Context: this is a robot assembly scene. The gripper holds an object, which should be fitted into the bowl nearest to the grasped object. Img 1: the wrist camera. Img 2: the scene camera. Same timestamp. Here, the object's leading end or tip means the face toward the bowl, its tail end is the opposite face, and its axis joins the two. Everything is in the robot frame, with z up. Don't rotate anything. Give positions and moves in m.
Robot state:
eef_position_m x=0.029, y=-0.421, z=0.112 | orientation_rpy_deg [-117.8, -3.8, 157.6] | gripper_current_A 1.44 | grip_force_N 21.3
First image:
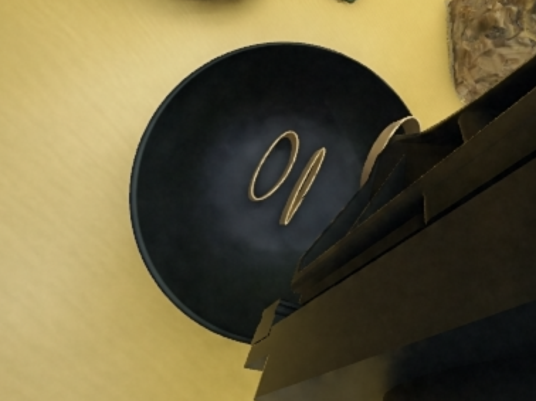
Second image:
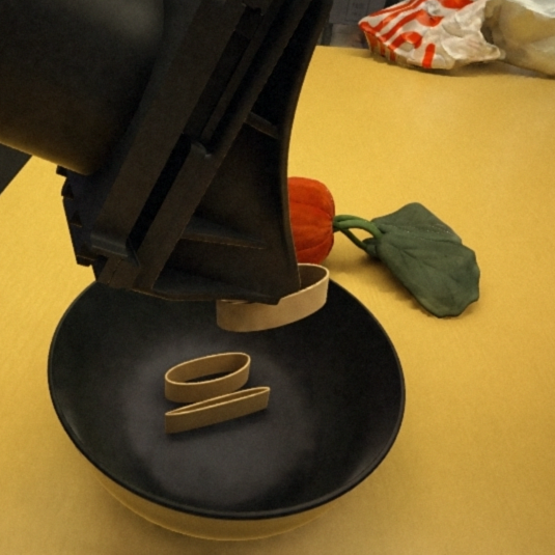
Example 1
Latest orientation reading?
[-117.8, -3.8, 157.6]
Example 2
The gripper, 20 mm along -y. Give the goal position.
x=0.029, y=-0.441, z=0.112
